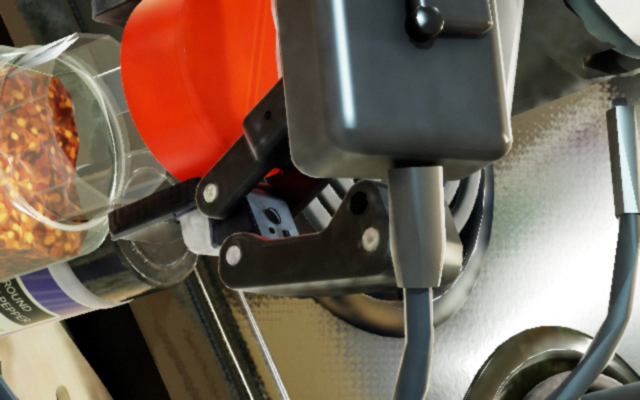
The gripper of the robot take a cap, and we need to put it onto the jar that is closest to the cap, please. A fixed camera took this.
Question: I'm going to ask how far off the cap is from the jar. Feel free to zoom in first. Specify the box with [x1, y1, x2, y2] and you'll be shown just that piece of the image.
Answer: [0, 0, 370, 370]
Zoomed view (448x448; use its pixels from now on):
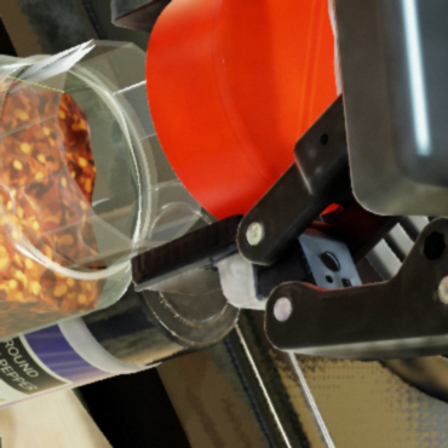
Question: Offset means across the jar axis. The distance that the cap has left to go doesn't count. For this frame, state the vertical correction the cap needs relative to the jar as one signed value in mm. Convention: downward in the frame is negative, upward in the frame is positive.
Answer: +1 mm
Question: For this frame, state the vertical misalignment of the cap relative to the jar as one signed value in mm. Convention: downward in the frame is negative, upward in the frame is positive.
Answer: -1 mm
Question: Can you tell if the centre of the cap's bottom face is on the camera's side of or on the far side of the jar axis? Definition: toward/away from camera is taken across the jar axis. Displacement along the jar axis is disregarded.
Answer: Far side
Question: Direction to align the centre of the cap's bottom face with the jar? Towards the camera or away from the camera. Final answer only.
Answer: Towards
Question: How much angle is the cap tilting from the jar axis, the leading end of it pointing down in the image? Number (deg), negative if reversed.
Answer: +0.2
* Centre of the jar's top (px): (133, 143)
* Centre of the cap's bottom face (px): (233, 111)
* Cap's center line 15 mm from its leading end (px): (284, 92)
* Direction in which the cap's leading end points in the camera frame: [-0.78, 0.24, 0.58]
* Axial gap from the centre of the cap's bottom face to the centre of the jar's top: 28 mm
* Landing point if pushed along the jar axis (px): (142, 144)
